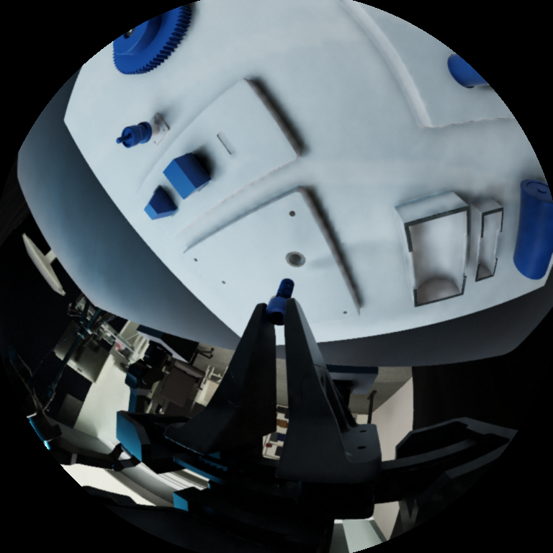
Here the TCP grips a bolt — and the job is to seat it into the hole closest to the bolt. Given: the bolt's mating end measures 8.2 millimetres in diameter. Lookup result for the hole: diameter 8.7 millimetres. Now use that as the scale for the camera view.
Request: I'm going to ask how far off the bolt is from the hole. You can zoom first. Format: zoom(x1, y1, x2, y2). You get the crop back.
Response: zoom(220, 230, 340, 350)
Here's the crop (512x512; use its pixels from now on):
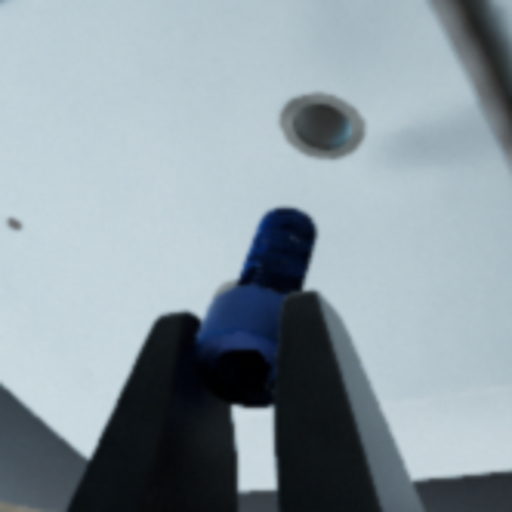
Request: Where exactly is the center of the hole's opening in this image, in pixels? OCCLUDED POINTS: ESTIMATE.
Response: (322,127)
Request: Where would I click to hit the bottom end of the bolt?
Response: (288,229)
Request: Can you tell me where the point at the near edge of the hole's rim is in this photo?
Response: (328,105)
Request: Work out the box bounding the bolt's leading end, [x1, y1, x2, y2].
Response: [259, 205, 317, 253]
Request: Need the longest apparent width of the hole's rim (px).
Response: 59 px
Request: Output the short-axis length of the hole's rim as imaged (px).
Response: 45 px
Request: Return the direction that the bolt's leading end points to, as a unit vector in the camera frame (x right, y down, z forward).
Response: [0.22, -0.53, 0.82]
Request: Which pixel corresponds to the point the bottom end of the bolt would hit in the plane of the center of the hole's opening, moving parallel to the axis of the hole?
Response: (311,151)
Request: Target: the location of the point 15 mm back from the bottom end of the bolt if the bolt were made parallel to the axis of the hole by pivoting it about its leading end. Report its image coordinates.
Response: (262,312)
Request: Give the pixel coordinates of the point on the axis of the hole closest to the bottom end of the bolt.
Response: (299,205)
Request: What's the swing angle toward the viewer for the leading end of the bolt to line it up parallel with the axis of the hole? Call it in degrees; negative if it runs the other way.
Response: 11
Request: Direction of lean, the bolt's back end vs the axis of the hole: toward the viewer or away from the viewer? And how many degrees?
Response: toward, 11°
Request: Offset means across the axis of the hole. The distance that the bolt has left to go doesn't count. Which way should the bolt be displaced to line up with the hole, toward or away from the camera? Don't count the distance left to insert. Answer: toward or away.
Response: toward
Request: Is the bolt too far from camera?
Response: Yes
